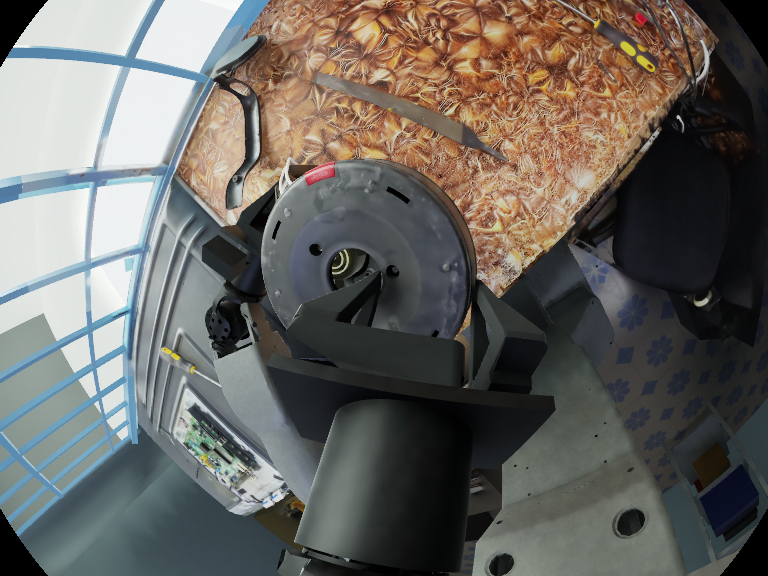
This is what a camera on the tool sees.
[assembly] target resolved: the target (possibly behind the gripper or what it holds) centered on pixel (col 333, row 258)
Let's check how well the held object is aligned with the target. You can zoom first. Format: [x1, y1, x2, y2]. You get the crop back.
[250, 110, 540, 400]
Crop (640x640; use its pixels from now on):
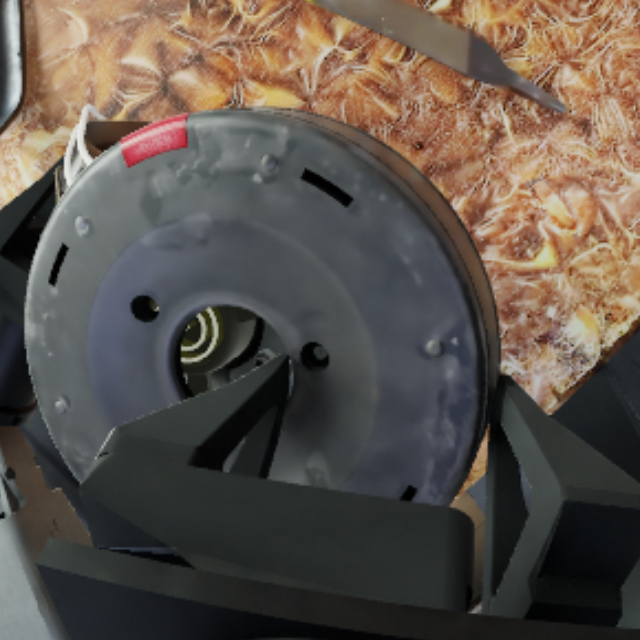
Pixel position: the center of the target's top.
(184, 327)
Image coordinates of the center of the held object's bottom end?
(258, 349)
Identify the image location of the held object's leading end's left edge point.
(68, 332)
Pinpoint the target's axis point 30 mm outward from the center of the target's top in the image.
(145, 348)
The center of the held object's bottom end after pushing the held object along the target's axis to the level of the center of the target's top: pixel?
(268, 341)
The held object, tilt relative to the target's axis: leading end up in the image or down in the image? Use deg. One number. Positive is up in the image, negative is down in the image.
2
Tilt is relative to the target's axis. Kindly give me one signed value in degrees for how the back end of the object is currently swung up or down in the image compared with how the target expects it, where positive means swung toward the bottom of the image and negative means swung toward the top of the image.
+2°
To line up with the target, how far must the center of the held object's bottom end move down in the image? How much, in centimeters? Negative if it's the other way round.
-0.31
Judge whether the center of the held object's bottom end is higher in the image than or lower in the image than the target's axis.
Lower
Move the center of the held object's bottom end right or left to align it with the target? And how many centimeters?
Left, 3.08 cm
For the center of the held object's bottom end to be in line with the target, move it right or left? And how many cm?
Left, 3.08 cm
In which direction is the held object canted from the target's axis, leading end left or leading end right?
Right
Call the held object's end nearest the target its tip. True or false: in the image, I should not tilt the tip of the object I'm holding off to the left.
False
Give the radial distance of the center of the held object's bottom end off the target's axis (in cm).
3.09 cm
